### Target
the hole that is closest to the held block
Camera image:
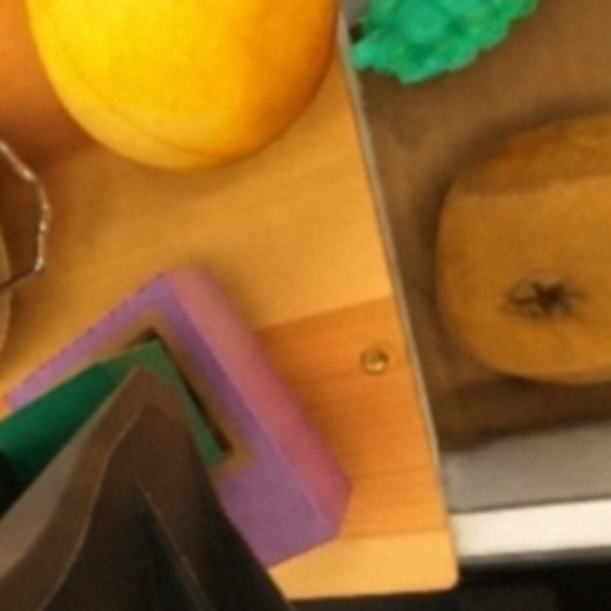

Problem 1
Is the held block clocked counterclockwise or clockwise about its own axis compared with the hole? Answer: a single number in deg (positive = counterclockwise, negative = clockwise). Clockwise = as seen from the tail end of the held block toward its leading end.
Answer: -5
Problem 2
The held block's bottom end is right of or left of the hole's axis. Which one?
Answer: Right
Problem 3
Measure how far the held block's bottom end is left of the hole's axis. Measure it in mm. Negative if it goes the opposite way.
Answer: -3.7
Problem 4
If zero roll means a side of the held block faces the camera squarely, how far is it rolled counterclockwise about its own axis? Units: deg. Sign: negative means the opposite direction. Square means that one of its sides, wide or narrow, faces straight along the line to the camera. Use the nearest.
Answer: -5
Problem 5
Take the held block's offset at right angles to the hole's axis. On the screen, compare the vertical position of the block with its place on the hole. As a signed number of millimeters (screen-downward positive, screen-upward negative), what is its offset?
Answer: -2.7 mm
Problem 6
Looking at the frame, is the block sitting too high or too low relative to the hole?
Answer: Too high
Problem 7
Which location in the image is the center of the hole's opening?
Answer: (137, 426)
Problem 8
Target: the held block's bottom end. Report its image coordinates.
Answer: (137, 425)
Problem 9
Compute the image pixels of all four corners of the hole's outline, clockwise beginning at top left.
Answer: (48, 401), (152, 324), (237, 454), (123, 519)
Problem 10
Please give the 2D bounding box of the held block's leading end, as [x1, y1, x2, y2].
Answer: [59, 338, 224, 506]
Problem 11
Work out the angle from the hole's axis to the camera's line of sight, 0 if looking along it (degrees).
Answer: 28°
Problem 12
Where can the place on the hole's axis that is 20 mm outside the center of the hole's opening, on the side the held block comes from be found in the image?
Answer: (99, 450)
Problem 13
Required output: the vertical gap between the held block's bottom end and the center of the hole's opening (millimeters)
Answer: 8.1 mm
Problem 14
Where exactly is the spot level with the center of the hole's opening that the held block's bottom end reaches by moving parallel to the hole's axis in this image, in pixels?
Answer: (151, 417)
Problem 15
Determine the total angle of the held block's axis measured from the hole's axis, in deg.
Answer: 1°
